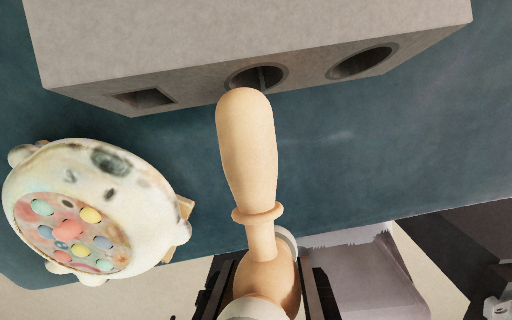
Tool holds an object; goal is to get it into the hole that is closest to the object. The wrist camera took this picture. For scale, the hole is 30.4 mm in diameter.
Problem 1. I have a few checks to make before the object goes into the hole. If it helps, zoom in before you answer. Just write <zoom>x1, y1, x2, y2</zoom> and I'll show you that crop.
<zoom>60, 10, 360, 310</zoom>
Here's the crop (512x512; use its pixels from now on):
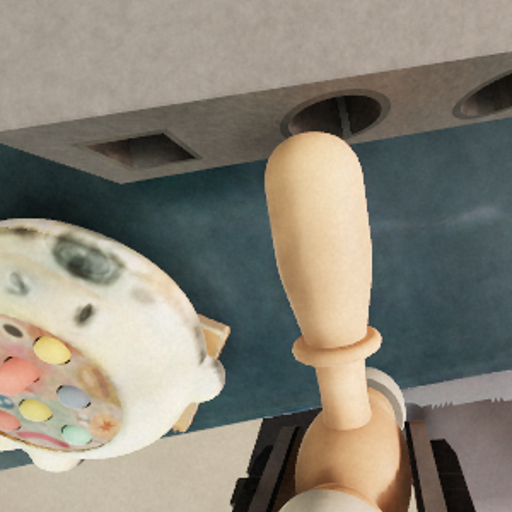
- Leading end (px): [307, 137]
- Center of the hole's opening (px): [335, 121]
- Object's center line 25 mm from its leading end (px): [319, 218]
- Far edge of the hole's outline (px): [336, 139]
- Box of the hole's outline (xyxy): [288, 95, 381, 141]
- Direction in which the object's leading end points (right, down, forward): [-0.14, -0.99, -0.04]
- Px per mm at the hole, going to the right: 3.1
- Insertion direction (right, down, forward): [-0.19, -0.98, -0.04]
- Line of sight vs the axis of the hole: 67 degrees
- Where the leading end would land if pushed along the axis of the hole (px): [304, 118]
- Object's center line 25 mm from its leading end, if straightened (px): [323, 218]
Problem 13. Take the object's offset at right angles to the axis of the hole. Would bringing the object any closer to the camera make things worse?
Yes
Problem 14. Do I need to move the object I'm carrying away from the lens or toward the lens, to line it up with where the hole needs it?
I need to move it away from the lens.
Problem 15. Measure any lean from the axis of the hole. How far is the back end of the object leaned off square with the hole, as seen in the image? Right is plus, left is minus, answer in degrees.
-3°
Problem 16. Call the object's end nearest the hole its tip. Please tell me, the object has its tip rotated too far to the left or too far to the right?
Too far to the right.
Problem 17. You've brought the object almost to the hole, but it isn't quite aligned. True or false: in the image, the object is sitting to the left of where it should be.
True
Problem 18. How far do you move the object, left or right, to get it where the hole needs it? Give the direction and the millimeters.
9.4 mm right
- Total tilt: 3 degrees
